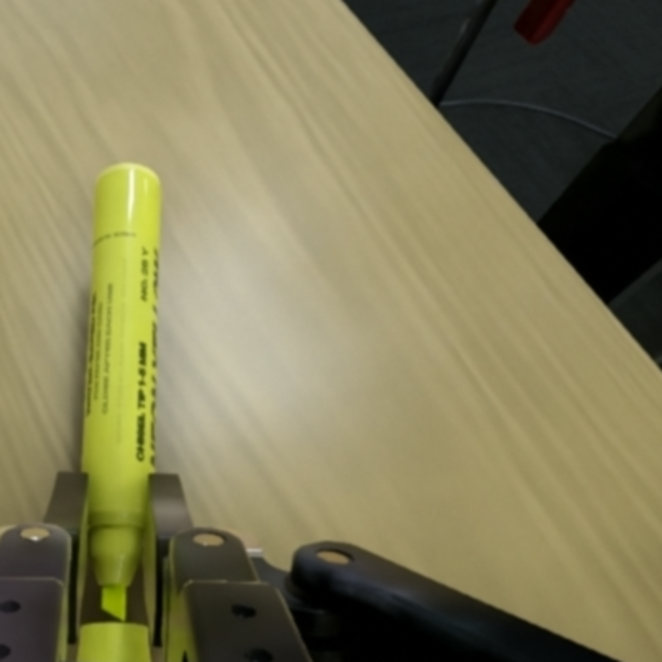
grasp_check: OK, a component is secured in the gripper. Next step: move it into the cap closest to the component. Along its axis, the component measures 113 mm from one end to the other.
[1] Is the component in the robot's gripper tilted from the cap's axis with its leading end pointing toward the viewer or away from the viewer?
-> away

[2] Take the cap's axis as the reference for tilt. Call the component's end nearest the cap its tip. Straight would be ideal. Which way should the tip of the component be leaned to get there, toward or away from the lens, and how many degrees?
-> Toward the lens, 7°

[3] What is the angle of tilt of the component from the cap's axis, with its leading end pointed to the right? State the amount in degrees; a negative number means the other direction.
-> -1

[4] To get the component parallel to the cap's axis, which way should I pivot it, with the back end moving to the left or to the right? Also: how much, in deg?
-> left, 1°
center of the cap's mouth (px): (114, 628)
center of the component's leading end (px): (117, 621)
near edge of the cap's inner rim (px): (114, 623)
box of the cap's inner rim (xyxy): [84, 623, 143, 632]
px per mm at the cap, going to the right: 4.6

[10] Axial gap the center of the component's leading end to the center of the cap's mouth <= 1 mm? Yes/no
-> yes
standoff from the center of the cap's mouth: 1 mm
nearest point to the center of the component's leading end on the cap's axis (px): (114, 624)
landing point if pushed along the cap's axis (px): (117, 625)
